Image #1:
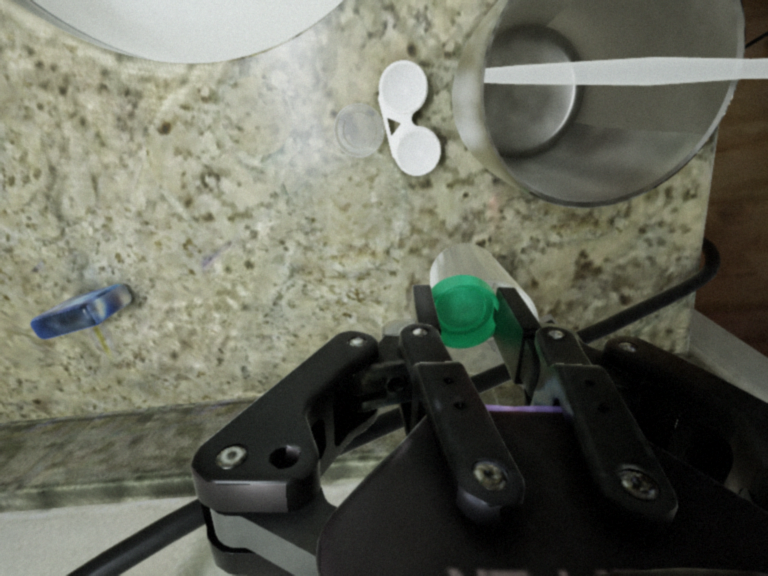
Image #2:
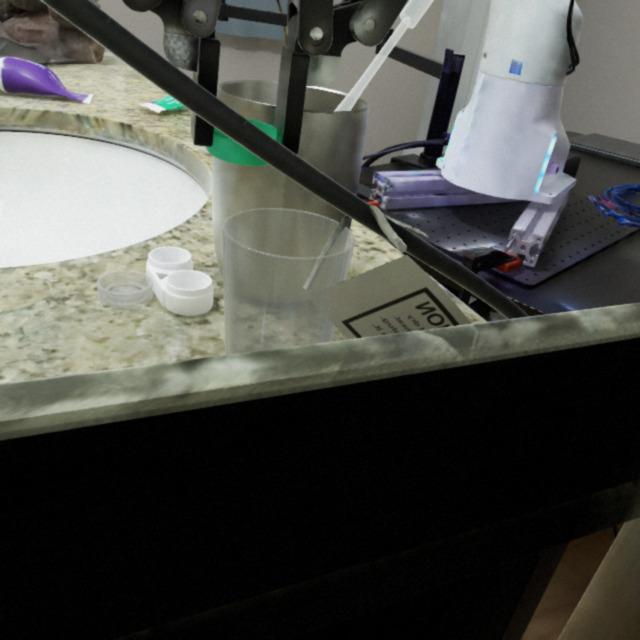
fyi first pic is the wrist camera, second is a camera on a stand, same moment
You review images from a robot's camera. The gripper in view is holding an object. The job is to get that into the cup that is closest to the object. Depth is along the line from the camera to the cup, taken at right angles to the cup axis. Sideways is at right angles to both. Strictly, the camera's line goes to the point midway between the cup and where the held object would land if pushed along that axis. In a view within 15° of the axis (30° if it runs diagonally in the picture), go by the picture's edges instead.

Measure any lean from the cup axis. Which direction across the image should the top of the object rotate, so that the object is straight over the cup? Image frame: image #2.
Left

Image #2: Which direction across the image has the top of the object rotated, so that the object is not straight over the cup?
Right

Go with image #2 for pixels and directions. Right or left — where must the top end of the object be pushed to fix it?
It must be pushed to the left.

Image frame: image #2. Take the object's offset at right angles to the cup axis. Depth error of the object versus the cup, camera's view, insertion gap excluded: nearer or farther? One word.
farther

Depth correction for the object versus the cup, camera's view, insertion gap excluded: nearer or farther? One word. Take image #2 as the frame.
nearer

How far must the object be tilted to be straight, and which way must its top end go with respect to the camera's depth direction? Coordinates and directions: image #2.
5 degrees, top end away from the camera

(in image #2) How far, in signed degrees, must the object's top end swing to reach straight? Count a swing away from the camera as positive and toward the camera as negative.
+5°

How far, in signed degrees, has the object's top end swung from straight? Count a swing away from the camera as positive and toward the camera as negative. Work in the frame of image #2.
-5°

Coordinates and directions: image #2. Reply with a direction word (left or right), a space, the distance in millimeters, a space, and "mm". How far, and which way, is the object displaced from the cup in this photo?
left 21 mm

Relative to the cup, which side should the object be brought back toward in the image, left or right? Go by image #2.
Right

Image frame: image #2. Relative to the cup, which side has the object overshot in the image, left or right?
Left
